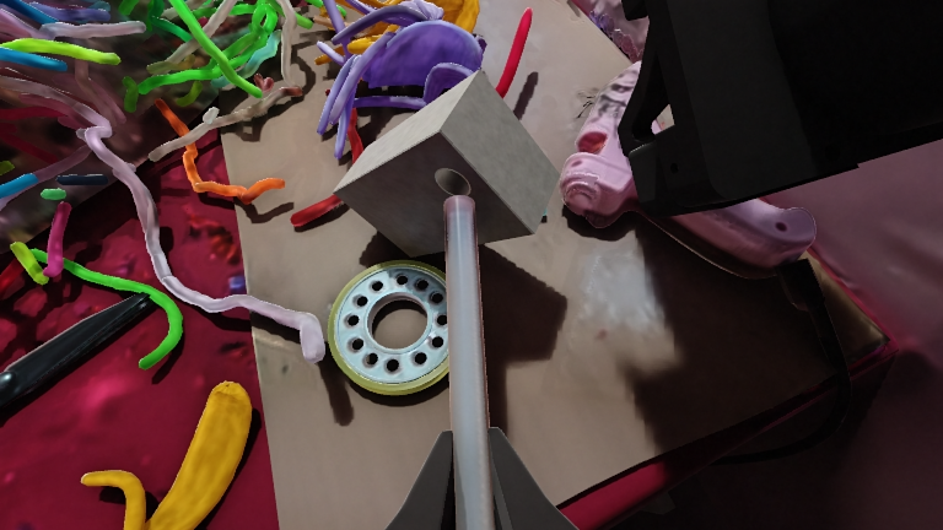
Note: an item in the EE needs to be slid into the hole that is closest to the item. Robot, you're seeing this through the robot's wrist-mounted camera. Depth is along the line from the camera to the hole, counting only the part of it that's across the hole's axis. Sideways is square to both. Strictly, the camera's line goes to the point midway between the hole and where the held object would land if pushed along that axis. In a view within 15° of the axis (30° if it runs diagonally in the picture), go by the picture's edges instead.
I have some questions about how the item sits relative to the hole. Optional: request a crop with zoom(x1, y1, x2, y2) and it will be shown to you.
zoom(350, 140, 530, 320)
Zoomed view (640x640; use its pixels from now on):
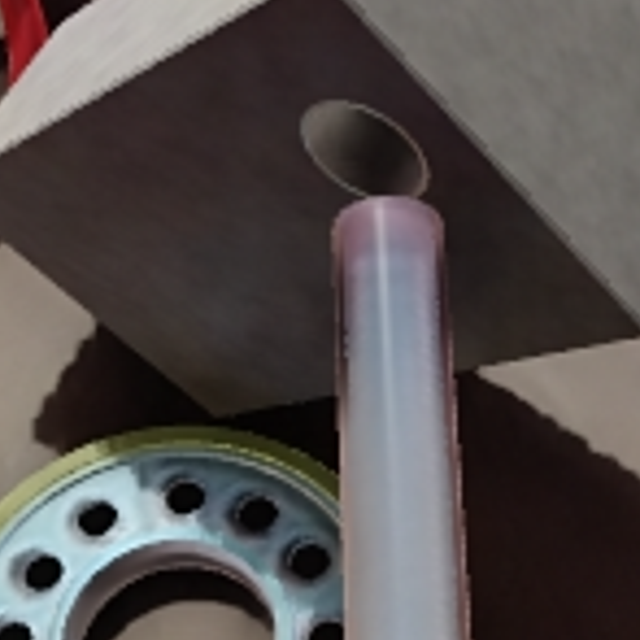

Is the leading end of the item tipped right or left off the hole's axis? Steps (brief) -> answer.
Leading end at (387, 226)
30 mm back along its center line: (403, 538)
If it were straight, that would be at (235, 498)
The difference has a component of 164.9 px right
At about 12.18 px/mm, that's 164.9 / 12.18 = 13.5 mm
Its rear end leans asin(13.5 / 30) = 27° that way, so its leading end points left
Answer: left
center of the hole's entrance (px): (364, 153)
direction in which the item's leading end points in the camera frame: [-0.05, -0.92, 0.39]
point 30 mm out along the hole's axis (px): (211, 414)
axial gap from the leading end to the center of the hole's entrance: 5.0 mm
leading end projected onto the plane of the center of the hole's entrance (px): (410, 186)
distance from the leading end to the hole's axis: 5.2 mm
